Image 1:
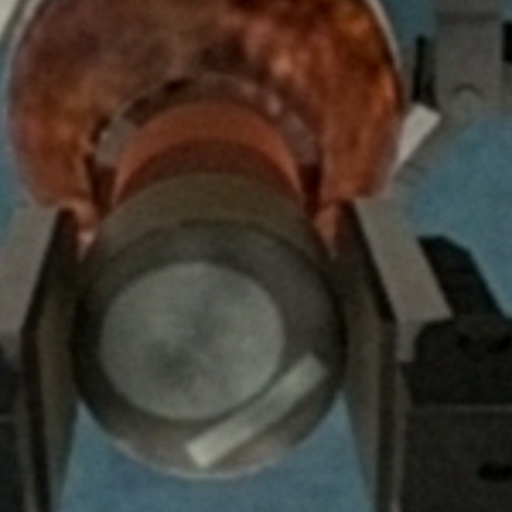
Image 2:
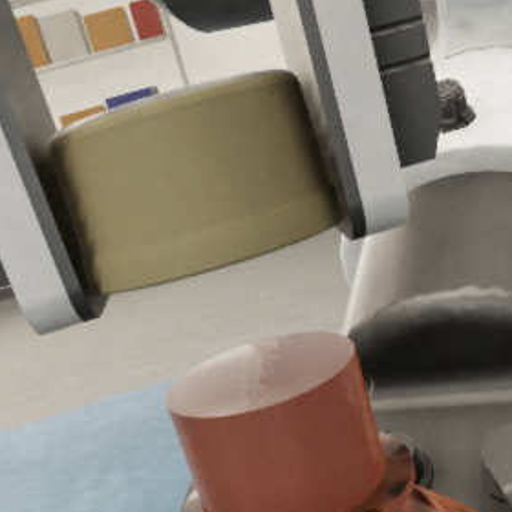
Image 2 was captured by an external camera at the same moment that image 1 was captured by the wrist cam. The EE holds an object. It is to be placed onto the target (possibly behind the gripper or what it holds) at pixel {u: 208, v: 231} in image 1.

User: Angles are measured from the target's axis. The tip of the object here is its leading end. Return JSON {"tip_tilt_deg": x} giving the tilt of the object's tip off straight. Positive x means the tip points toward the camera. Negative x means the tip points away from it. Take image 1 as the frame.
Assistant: {"tip_tilt_deg": -5.3}

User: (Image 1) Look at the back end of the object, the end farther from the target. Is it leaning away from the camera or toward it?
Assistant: Toward it

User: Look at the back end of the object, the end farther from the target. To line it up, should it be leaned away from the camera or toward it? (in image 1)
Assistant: Away

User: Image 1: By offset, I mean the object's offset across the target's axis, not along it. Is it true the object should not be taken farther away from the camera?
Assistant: Yes
